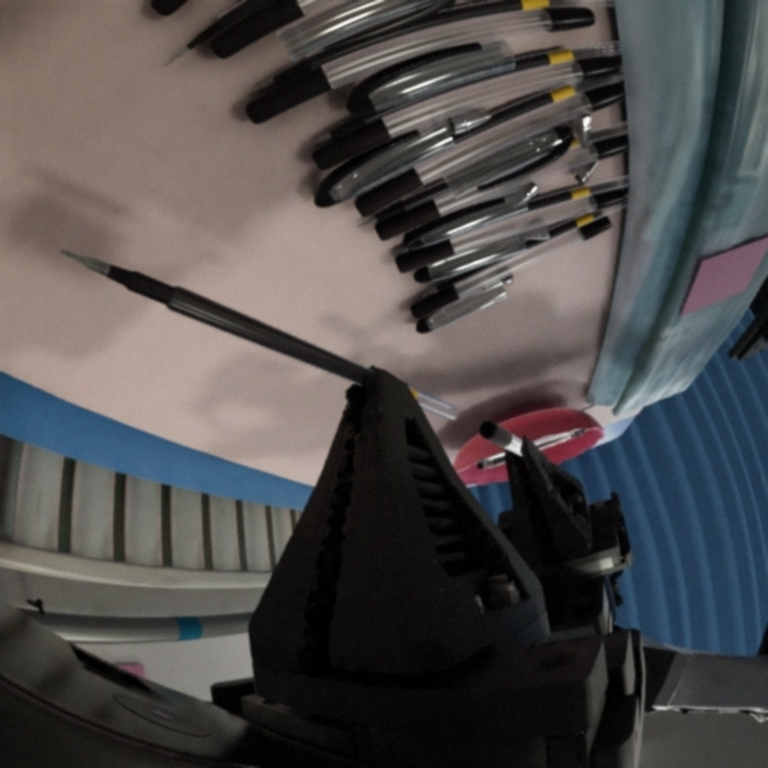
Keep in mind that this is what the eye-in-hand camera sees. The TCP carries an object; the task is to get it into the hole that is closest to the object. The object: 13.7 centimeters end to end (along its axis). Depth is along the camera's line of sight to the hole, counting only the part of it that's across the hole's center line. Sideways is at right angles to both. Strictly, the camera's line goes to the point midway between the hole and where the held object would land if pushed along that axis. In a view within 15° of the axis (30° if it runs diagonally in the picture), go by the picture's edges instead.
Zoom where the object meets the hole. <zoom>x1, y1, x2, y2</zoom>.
<zoom>400, 350, 530, 480</zoom>
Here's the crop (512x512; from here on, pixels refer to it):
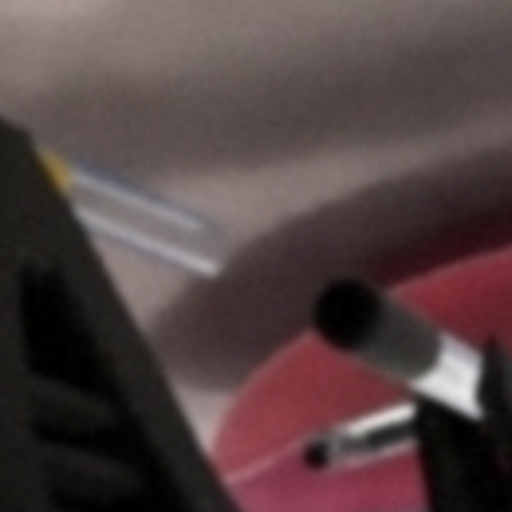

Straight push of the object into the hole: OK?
Not yet. Swing the object's back end 4° toward the top of the picture and 3° to the far side, pivoting on its leading end. Shift the object 2 mm toward the top of the picture. Then slide it straight in.
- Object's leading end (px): (207, 248)
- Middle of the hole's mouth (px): (343, 311)
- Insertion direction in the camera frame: [0.59, 0.32, 0.74]
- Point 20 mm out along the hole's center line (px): (277, 270)
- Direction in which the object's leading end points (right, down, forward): [0.59, 0.25, 0.77]
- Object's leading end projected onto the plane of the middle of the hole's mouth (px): (336, 324)
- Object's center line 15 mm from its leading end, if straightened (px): (136, 206)
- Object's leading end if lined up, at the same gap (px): (216, 232)
